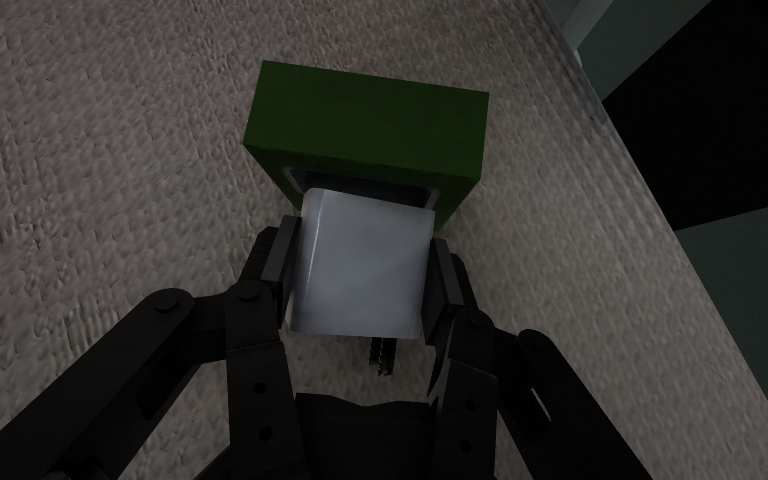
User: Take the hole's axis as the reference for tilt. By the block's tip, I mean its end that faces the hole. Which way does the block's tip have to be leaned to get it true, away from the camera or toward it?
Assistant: Away

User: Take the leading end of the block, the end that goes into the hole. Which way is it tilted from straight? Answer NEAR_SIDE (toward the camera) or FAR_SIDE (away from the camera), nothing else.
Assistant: NEAR_SIDE

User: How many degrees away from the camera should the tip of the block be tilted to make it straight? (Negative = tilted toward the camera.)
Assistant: 8°

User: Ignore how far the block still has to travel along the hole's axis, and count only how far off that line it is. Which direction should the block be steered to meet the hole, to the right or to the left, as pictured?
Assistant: It should be steered to the left.

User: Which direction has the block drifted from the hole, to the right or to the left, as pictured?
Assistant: It has drifted to the right.

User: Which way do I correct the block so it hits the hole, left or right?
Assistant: left
